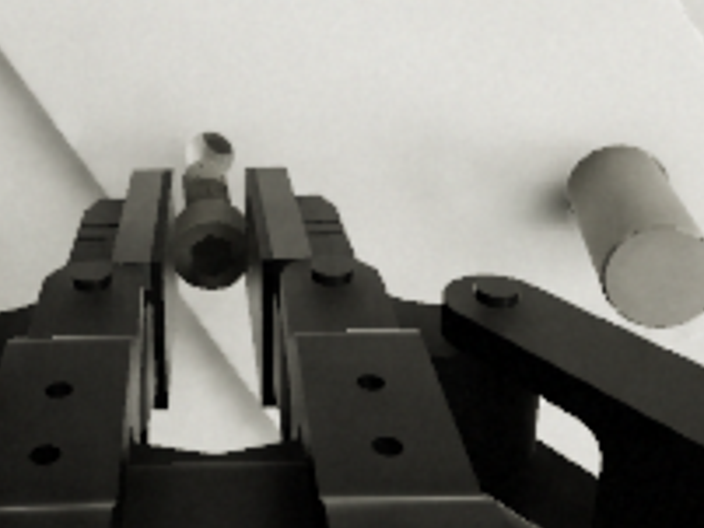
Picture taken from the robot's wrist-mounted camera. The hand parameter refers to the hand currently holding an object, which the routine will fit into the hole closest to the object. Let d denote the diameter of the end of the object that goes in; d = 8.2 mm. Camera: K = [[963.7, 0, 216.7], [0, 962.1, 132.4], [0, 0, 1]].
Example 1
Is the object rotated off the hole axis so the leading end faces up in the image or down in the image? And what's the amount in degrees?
Up, 6°

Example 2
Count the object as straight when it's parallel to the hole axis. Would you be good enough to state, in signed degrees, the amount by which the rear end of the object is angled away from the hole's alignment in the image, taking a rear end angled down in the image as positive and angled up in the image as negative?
+6°

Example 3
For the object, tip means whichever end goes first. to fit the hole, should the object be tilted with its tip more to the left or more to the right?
right

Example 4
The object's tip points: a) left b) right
a

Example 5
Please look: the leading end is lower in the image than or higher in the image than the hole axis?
Lower

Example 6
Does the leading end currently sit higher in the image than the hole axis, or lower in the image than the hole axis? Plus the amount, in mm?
Lower, 2.7 mm
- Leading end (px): (205,179)
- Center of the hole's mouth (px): (209,154)
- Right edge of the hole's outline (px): (233,156)
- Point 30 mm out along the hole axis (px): (169,213)
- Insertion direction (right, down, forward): [0.21, -0.29, 0.93]
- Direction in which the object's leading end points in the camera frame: [-0.05, -0.39, 0.92]
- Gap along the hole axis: 5.9 mm
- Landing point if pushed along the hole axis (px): (212,168)
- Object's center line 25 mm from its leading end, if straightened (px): (171,231)
